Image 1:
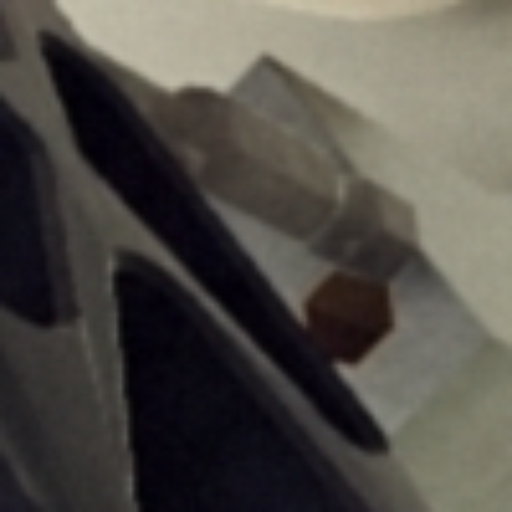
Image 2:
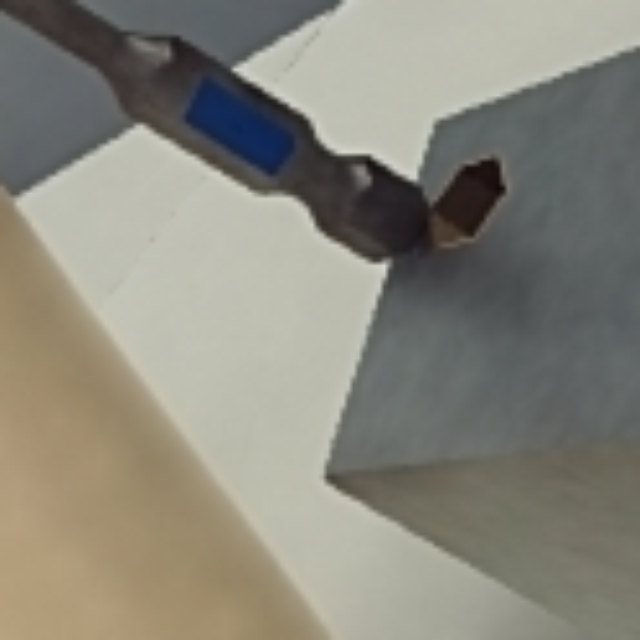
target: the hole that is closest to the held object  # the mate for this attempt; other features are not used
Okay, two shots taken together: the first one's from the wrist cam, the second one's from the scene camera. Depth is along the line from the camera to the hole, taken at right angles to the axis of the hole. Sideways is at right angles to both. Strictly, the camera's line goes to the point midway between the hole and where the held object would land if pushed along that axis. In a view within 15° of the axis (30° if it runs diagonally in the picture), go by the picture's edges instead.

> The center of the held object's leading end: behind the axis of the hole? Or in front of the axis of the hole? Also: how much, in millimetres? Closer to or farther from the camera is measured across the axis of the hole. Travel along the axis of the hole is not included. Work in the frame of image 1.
in front, 1 mm

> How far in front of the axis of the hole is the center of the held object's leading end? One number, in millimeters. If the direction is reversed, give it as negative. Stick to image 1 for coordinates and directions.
1
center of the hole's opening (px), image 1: (347, 313)
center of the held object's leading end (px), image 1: (386, 242)
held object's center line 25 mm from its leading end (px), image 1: (190, 134)
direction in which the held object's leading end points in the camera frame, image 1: [0.53, 0.32, 0.79]
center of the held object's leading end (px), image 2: (405, 231)
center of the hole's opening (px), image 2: (466, 202)
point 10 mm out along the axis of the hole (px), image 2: (364, 137)
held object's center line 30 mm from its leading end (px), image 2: (95, 41)
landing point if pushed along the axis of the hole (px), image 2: (410, 234)
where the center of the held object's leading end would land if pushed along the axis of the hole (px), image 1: (389, 244)

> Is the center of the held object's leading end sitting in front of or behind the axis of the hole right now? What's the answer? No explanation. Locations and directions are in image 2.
behind

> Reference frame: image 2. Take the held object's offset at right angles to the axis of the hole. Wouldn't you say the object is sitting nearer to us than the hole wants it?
No
